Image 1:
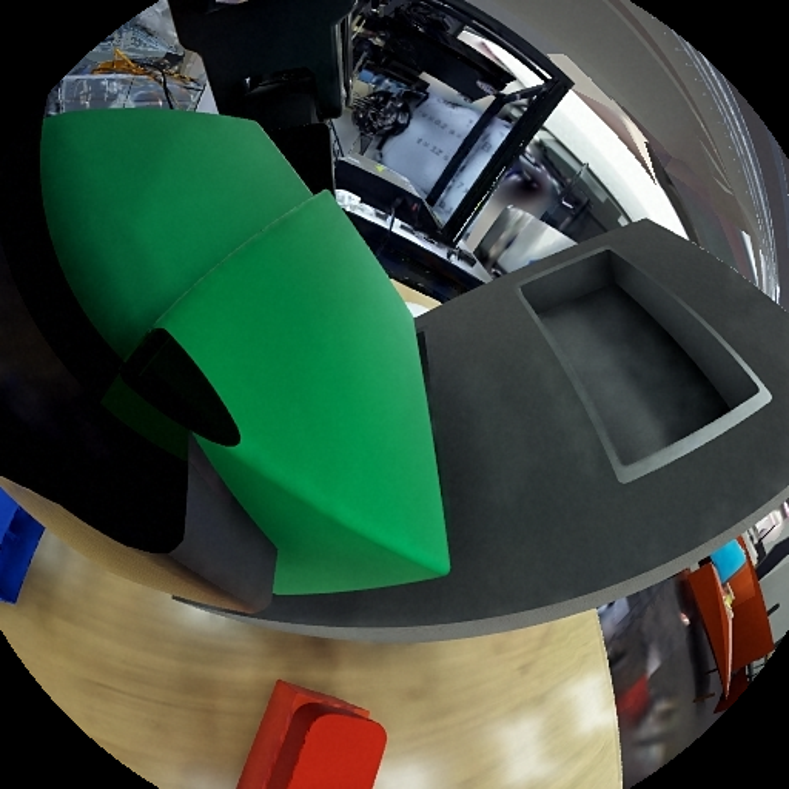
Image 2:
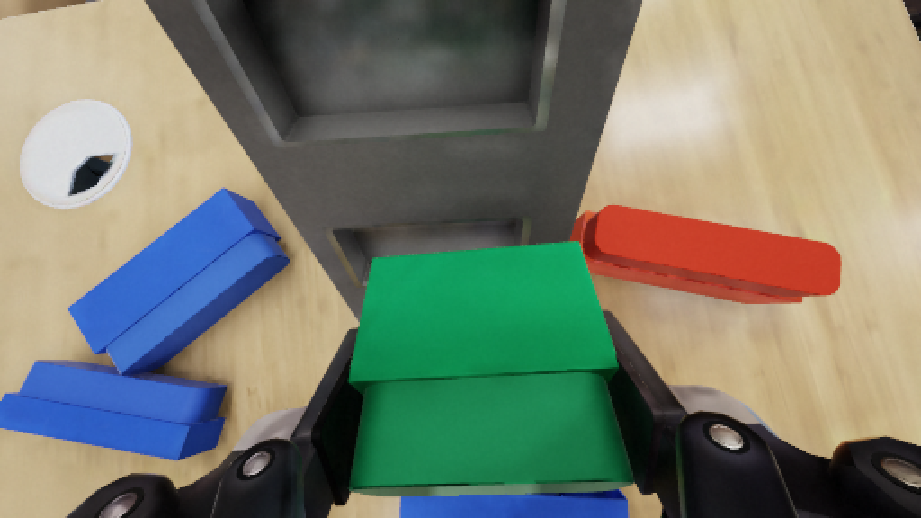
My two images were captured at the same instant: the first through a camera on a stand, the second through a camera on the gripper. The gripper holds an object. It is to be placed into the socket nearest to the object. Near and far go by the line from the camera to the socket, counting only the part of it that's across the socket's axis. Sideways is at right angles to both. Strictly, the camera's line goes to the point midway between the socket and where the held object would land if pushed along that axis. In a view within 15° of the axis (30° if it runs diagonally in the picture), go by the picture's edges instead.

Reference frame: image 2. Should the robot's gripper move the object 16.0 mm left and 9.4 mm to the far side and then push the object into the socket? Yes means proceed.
No. Turn the object 2.7 degrees clockwise, as seen from its back end. Then make that move, and push it straight in.
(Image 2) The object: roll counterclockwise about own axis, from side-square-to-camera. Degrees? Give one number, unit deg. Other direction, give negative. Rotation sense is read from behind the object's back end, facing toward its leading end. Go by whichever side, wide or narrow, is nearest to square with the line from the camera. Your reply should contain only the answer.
2.1
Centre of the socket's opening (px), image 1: x=374, y=425
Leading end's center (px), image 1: x=355, y=427
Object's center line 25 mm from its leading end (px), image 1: x=265, y=336
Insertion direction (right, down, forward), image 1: [0.52, 0.62, 0.59]
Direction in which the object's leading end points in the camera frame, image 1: [0.50, 0.62, 0.60]
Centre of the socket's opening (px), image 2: x=432, y=256
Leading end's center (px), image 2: x=476, y=279
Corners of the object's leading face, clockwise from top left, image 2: x=371, y=257, x=580, y=240, x=565, y=297, x=397, y=308
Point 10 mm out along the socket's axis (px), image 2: x=431, y=277
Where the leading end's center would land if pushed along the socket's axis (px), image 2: x=474, y=240
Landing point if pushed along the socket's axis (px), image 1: x=399, y=468
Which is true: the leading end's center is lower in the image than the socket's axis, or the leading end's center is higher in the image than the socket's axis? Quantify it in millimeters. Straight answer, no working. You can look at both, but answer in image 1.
3.3 mm lower
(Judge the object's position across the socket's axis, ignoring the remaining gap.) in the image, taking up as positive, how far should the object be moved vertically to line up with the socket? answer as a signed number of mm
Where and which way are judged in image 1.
+3.3 mm
